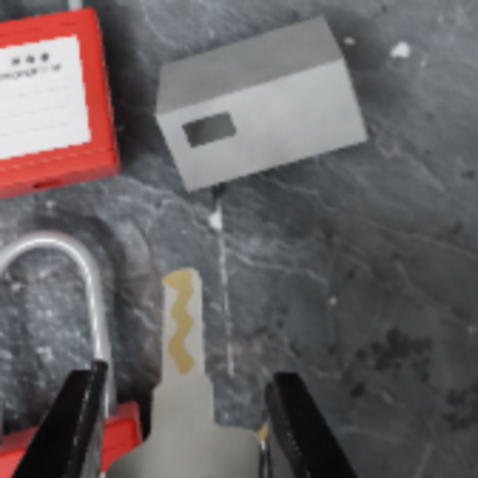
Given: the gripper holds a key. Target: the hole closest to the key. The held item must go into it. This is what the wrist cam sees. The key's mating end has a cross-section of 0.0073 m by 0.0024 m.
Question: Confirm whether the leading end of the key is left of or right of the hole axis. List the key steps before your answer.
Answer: Leading end at [181, 273], hole at [209, 129]
Gap along the axis ≈ 30.9 mm
Pushed straight in, it lands at [185, 173]
Its miss has a component of 24.0 px left
Scale that way ≈ 4.07 px/mm
Offset = 24.0 / 4.07 = 5.9 mm
=> left
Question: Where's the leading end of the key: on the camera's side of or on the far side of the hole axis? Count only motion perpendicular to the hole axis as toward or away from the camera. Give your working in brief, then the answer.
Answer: Leading end at [181, 273], hole at [209, 129]
Gap along the axis ≈ 30.9 mm
Pushed straight in, it lands at [185, 173]
Its miss has a component of 44.7 px away from the camera
Scale that way ≈ 3.48 px/mm
Offset = 44.7 / 3.48 = 12.8 mm
=> far side
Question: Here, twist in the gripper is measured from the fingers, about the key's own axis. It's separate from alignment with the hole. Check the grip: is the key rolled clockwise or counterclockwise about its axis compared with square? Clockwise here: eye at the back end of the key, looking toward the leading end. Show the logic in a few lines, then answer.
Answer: Across its leading end, its midline runs from [165, 277] to [198, 269]
Square in the fingers, that would run from [164, 273] to [199, 273]
So it's rolled about 18° counterclockwise
=> counterclockwise
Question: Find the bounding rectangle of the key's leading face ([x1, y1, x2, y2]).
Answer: [163, 264, 200, 281]
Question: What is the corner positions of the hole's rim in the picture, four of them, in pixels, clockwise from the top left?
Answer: [181, 124], [228, 110], [237, 134], [191, 148]
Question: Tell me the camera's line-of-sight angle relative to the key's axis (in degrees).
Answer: 46 degrees
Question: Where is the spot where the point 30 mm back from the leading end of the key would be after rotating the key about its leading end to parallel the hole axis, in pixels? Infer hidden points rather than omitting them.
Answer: [175, 431]
